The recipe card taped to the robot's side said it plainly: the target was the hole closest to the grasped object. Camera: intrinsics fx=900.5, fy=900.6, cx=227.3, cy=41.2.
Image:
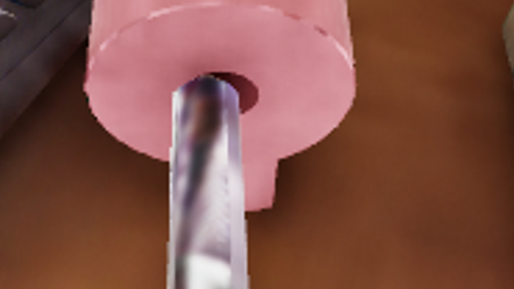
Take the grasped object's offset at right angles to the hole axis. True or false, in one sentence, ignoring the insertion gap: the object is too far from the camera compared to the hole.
False, it is not too far from the camera.
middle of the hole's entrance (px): [220, 95]
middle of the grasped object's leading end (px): [206, 89]
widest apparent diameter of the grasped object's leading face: 55 px
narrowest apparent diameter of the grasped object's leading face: 34 px
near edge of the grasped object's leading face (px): [205, 71]
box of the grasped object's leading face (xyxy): [178, 71, 233, 106]
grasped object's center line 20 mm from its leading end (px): [206, 173]
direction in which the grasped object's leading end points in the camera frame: [-0.02, -0.75, 0.66]
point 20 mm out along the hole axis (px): [221, 179]
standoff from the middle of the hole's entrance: 2 mm
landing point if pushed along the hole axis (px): [206, 82]
